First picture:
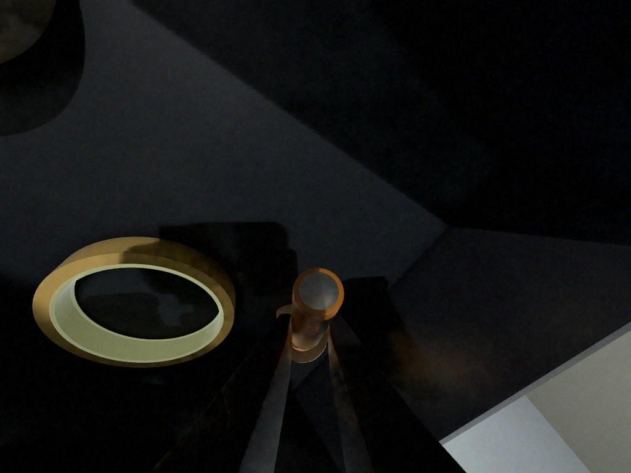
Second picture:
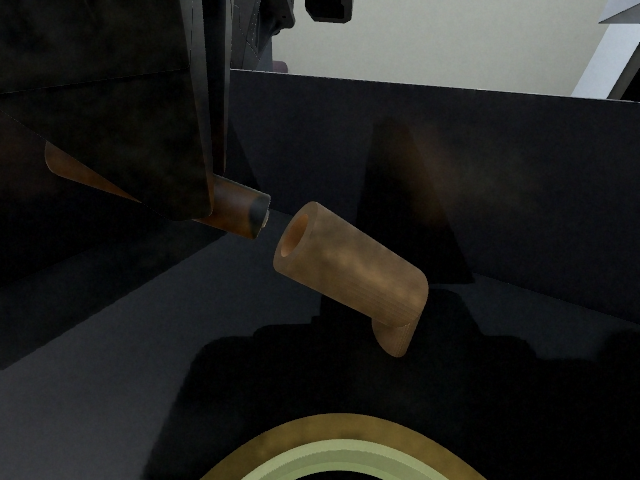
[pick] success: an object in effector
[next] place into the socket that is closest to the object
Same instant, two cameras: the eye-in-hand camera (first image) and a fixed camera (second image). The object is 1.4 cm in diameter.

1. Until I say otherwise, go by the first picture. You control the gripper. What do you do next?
Tilt the object's back end 12° down in the image, pivoting on its leading end. Then push it straight in.
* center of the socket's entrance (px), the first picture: [303, 334]
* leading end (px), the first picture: [305, 333]
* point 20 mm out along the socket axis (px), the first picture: [307, 333]
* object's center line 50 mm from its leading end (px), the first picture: [318, 290]
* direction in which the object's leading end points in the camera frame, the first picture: [-0.11, 0.58, 0.81]
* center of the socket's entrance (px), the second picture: [294, 235]
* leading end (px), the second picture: [266, 219]
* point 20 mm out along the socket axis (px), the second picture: [235, 201]
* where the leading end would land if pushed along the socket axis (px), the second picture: [293, 235]
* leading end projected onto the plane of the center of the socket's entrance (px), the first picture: [303, 333]
